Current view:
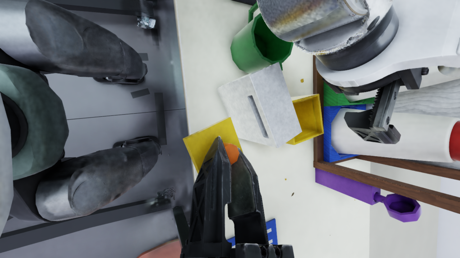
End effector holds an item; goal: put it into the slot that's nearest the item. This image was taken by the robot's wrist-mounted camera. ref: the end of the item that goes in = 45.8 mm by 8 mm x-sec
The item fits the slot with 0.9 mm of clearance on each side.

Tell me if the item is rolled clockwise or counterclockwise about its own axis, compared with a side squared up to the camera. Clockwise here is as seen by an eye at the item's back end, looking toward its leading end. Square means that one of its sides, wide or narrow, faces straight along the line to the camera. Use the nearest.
Clockwise
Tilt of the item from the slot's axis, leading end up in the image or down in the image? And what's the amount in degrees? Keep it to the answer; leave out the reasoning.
1° down
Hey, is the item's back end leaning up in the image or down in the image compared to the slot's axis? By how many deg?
1° up
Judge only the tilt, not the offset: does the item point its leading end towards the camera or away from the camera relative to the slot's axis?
Away
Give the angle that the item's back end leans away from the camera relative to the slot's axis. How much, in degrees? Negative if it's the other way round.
-11
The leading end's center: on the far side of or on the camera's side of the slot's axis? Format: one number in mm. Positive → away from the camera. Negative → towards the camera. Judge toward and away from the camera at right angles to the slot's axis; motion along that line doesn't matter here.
-0.4
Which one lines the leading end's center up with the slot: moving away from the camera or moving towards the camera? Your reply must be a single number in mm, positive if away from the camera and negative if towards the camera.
0.4
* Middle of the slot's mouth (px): (258, 117)
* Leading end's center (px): (236, 139)
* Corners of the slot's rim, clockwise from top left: (246, 96), (252, 95), (269, 138), (263, 137)
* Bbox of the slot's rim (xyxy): [246, 95, 269, 138]
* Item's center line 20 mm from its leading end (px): (219, 149)
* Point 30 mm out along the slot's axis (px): (234, 131)
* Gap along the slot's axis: 32.4 mm
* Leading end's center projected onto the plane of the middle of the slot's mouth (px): (262, 123)
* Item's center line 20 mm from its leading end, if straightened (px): (218, 150)
